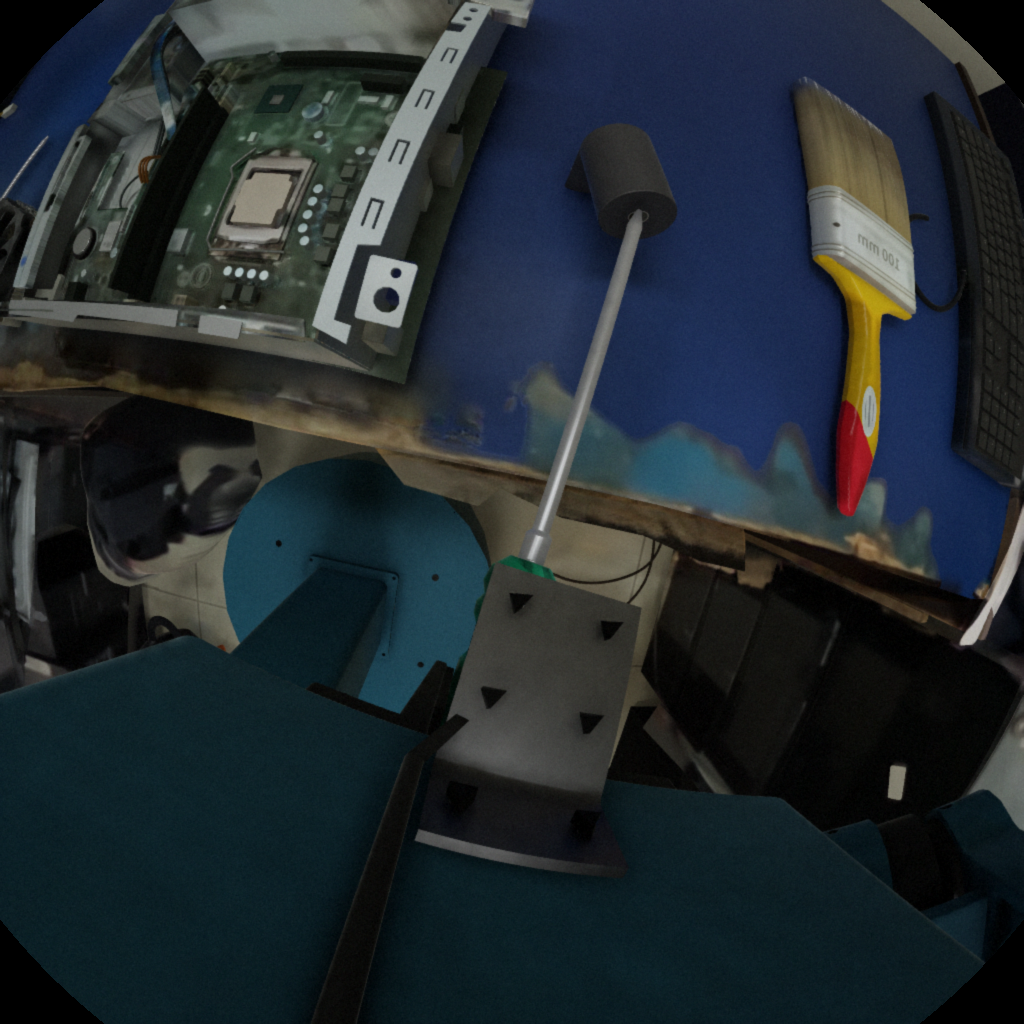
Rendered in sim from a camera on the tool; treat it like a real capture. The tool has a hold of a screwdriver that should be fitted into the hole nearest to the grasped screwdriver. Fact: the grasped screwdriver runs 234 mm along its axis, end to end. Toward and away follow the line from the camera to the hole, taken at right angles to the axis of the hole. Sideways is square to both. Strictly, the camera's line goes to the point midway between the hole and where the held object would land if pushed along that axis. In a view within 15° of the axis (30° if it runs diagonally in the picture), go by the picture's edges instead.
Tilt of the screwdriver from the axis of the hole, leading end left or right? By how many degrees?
22.1° right
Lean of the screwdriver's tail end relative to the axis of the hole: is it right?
no
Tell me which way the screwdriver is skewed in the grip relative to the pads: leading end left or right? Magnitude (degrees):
0.5° right
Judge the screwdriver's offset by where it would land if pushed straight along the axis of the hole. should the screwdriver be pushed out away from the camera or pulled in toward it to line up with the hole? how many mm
pushed out away from the camera, 8 mm
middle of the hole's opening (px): (638, 216)
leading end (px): (639, 210)
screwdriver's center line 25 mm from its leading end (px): (627, 250)
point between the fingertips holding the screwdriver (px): (478, 704)
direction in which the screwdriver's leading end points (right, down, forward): [0.32, -0.94, 0.06]
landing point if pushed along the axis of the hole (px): (638, 206)
